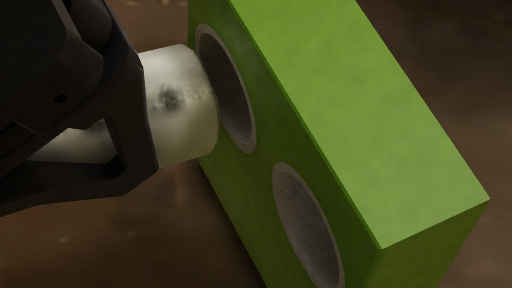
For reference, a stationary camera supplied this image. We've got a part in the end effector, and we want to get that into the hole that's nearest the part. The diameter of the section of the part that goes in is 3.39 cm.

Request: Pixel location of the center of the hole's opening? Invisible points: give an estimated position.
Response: (224, 89)
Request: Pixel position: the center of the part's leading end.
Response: (196, 98)
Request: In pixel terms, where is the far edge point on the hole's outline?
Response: (210, 94)
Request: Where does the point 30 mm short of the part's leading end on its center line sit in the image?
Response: (101, 122)
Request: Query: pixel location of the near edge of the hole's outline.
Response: (240, 83)
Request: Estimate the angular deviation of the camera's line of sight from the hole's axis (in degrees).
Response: 74.3°
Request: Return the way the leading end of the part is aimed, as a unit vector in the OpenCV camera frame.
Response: [0.87, -0.25, 0.42]
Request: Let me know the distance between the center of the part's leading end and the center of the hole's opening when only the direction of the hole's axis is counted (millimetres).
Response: 7.2 mm
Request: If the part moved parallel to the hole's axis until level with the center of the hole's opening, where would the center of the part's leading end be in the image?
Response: (218, 90)
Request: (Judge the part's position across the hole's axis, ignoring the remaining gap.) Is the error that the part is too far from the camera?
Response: Yes
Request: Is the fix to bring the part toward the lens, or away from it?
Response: Toward the lens, 7.2 mm.
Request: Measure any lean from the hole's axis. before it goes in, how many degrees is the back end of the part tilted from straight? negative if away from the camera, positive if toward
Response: +8.1°
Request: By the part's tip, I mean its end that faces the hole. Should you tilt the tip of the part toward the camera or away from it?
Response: toward
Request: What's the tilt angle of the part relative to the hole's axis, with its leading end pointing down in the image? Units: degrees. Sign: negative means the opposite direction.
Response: 6.3
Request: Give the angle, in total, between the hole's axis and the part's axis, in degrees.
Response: 10.3°
